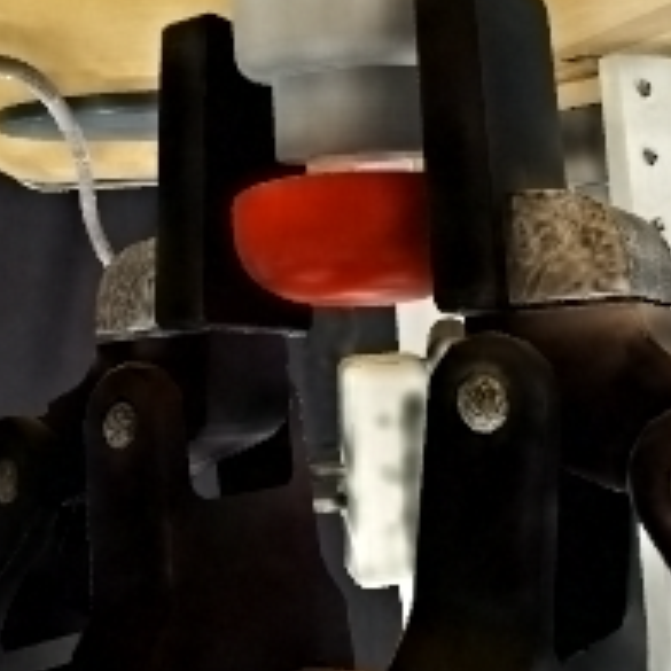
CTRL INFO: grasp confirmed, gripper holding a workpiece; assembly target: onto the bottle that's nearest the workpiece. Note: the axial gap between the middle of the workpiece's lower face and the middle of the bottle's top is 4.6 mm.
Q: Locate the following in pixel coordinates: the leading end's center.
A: (361, 196)

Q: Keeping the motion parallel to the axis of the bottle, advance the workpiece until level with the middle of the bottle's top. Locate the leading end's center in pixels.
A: (359, 156)

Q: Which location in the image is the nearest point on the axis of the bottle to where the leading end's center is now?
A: (368, 196)

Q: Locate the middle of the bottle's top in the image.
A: (366, 158)

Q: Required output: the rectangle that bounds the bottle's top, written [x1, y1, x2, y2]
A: [275, 150, 456, 165]

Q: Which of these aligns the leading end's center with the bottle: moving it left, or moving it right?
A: Right

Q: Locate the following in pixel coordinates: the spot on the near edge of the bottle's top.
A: (366, 152)

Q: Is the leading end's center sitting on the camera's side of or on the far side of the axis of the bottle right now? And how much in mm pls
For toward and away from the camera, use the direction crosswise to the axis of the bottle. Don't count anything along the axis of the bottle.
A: Hard to tell from this view: probably between 17 mm to the camera's side and 13 mm to the far side. A closer look or another angle would help.

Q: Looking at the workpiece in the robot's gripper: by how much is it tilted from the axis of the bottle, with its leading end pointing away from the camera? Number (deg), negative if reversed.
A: 9.6

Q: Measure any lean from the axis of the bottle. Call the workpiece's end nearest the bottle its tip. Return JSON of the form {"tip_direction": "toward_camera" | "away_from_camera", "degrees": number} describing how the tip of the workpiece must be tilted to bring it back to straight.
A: {"tip_direction": "toward_camera", "degrees": 9.6}
